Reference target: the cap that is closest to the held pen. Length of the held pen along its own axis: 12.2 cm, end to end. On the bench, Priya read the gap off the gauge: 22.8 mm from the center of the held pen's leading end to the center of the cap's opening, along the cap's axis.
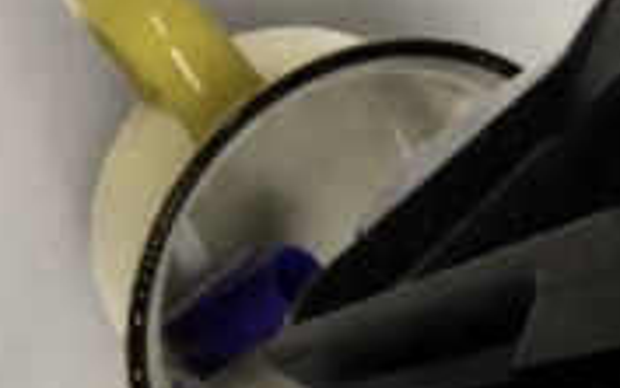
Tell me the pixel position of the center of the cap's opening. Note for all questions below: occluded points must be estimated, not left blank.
(299, 279)
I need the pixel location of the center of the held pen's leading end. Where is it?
(358, 238)
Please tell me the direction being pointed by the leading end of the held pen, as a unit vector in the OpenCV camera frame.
[-0.53, 0.48, 0.70]
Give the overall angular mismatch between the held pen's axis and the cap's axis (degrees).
15
